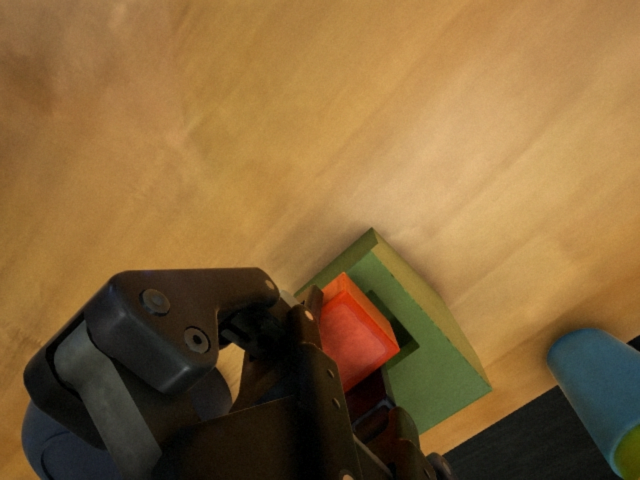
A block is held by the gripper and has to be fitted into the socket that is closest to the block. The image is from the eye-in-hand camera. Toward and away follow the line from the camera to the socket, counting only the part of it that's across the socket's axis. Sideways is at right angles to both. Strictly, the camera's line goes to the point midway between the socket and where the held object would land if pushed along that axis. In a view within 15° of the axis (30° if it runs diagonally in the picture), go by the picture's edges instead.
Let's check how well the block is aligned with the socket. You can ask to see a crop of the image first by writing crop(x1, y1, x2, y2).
crop(220, 200, 460, 440)
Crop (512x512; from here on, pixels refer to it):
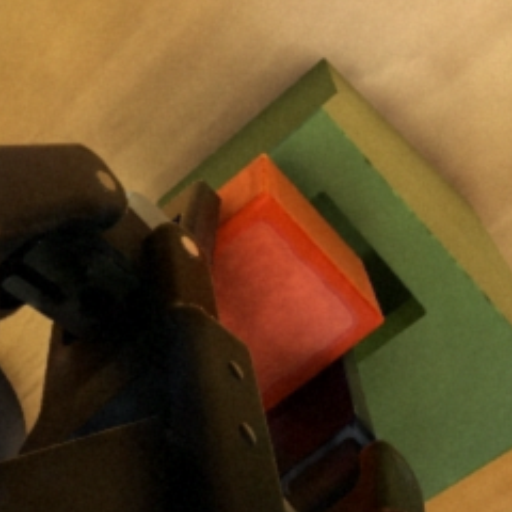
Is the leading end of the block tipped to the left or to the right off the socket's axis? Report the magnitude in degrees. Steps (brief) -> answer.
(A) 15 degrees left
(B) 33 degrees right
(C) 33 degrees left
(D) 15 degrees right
Leading end at (254, 255)
20 mm back along its center line: (256, 292)
If it were straight, that would be at (234, 284)
The difference has a component of 24.0 px to the right
At about 4.69 px/mm, that's 24.0 / 4.69 = 5.1 mm
Its back end leans asin(5.1 / 20) = 15° that way, so its leading end points to the left
Answer: A
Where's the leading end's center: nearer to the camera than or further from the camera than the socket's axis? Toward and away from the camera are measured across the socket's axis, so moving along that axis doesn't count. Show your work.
Leading end at (254, 255), socket at (315, 295)
Gap along the axis ≈ 9.7 mm
Pushed straight in, it lands at (263, 243)
Its miss has a component of 20.1 px nearer to the camera
Scale that way ≈ 3.67 px/mm
Offset = 20.1 / 3.67 = 5.5 mm
Answer: Nearer
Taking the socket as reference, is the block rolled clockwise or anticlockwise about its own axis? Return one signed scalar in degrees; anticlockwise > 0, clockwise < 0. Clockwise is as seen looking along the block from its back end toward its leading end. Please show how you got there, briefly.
Across its leading end, its midline runs from (197, 302) to (313, 206)
Matched to the socket, that would run from (198, 302) to (312, 205)
So it's rolled about 1° clockwise
Answer: -1
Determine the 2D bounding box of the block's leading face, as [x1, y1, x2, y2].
[147, 151, 362, 353]
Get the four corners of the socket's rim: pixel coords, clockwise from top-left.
(210, 279), (322, 189), (429, 313), (307, 399)
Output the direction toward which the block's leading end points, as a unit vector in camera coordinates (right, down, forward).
[0.04, -0.16, 0.99]
